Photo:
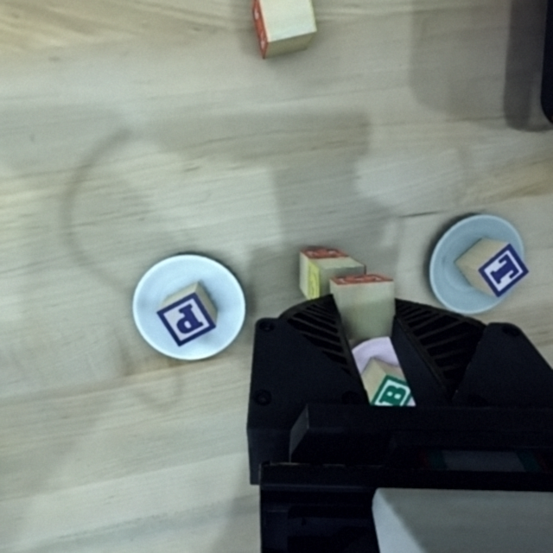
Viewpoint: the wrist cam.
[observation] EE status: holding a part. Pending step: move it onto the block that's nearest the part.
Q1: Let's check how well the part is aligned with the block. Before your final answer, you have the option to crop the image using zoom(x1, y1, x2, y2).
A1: zoom(290, 220, 400, 330)
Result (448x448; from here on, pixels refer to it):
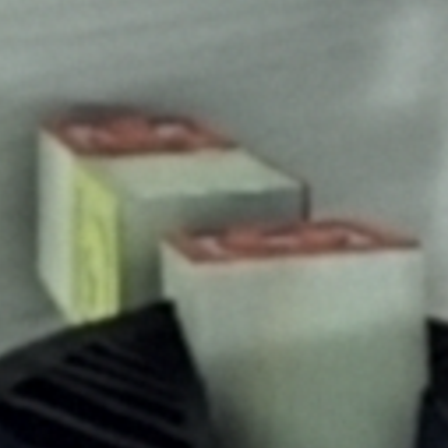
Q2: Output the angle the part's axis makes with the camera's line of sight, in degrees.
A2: 16
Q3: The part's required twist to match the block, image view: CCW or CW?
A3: CW
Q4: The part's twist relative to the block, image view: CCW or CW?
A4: CCW
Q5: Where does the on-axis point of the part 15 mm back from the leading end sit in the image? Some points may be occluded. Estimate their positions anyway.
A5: (288, 346)
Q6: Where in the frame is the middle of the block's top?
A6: (213, 284)
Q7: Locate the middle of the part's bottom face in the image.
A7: (264, 326)
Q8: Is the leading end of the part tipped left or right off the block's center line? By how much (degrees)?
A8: 7° right
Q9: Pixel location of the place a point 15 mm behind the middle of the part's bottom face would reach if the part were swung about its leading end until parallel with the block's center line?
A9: (301, 359)
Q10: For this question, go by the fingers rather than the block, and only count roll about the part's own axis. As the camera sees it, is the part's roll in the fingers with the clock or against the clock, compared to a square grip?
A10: against the clock
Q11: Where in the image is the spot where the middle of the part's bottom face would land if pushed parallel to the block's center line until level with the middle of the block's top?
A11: (248, 312)
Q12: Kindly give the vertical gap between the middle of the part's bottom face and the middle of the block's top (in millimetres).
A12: 7.3
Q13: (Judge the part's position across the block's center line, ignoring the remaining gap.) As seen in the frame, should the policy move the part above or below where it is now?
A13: Above
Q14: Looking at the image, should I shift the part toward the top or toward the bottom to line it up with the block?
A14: Shift it toward the top of the image.
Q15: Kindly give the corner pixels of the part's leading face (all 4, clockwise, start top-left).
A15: (160, 232), (358, 217), (367, 418), (172, 433)
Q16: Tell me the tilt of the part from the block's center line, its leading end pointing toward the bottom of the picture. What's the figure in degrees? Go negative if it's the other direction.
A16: 7
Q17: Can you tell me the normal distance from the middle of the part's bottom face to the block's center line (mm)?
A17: 7.3
